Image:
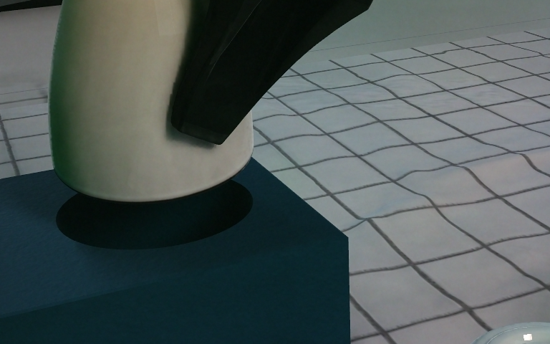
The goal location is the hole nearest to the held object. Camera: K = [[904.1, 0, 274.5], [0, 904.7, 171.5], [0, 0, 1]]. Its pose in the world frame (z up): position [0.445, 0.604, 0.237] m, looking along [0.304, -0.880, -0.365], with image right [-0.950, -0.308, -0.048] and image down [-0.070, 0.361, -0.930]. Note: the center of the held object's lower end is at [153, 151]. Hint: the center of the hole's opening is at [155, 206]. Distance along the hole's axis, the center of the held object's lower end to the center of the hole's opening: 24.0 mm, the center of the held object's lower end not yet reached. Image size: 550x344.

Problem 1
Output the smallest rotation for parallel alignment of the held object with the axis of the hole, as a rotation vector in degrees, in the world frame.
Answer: [10, 6, 0]
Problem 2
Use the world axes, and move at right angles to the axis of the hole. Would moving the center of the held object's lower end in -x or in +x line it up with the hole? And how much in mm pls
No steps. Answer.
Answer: +x, 3 mm
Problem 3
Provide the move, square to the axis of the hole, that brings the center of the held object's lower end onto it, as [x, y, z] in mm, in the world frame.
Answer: [2.7, -1.7, 0.0]
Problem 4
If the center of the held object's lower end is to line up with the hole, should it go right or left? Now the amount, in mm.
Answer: Left, 2 mm
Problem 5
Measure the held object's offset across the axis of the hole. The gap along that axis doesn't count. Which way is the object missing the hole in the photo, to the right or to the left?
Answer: It's missing it to the right.
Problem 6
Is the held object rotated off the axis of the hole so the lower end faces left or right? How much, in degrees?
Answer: Left, 1°
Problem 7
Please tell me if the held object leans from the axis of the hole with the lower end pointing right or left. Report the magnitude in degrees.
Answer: Left, 1°
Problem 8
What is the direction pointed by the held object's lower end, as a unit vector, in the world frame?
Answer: [0.11, -0.17, -0.98]
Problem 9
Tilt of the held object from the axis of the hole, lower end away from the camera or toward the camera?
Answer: Away
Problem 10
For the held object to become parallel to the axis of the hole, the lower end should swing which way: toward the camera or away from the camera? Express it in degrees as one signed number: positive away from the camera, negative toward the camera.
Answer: -11
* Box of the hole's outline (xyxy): [56, 171, 252, 249]
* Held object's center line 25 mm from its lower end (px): [149, 92]
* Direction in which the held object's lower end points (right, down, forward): [0.00, 0.84, 0.54]
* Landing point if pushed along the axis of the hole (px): [159, 208]
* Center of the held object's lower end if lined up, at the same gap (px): [149, 149]
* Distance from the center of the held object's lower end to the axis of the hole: 3 mm
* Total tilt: 11°
